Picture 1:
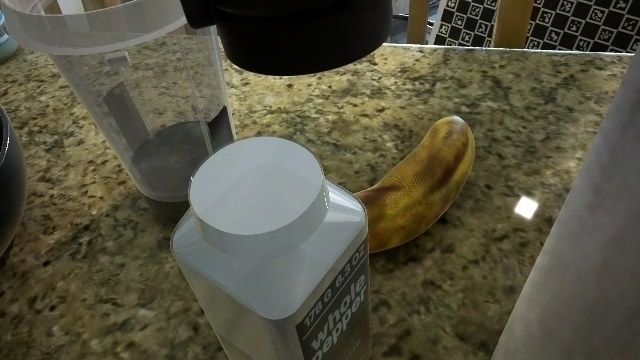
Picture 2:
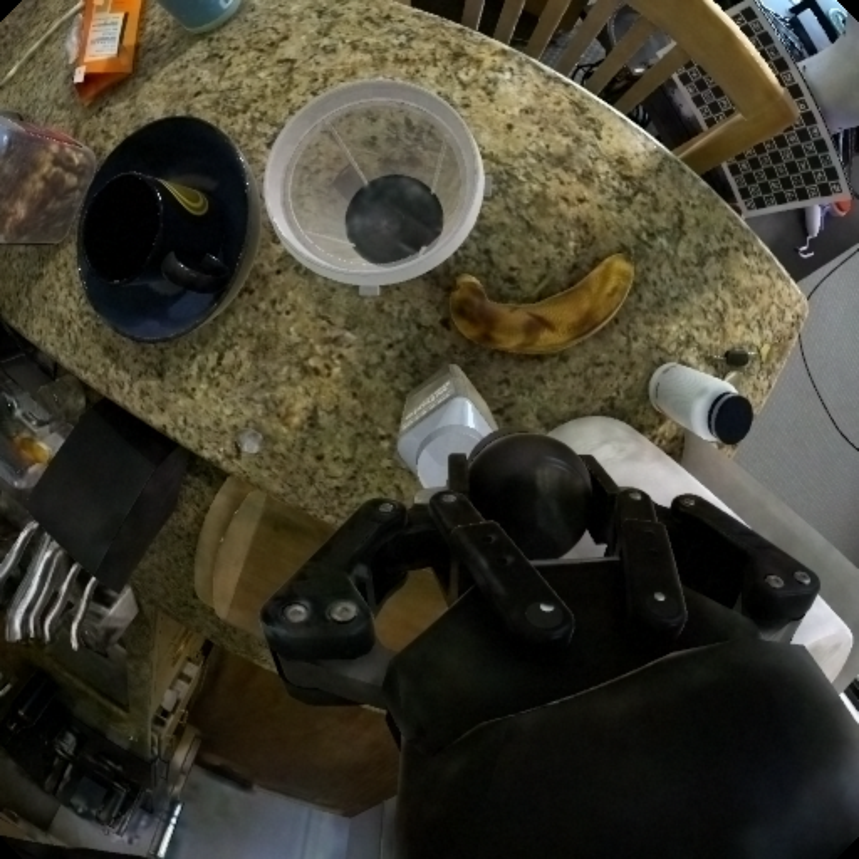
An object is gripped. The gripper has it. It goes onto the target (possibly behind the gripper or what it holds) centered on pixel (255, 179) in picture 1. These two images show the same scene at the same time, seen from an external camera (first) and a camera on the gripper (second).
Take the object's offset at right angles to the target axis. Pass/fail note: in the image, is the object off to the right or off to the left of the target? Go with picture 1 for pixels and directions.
Off to the right

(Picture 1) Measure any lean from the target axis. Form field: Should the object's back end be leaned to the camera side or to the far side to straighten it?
The back end should be leaned 6° to the camera side.

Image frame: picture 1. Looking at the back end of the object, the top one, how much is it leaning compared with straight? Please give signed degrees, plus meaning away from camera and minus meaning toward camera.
+6°

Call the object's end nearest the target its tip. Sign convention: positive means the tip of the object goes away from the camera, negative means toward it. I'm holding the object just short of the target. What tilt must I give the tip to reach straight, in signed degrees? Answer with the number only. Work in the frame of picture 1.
6

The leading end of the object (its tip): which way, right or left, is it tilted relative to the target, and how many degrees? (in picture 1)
Right, 2°

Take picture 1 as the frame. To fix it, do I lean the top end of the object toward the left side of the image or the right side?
Right side

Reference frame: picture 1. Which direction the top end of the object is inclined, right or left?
It is inclined to the left.

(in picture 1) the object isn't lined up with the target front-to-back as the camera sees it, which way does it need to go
forward, toward the camera

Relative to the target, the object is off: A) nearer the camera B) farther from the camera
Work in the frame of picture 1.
B

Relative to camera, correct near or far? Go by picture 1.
Near
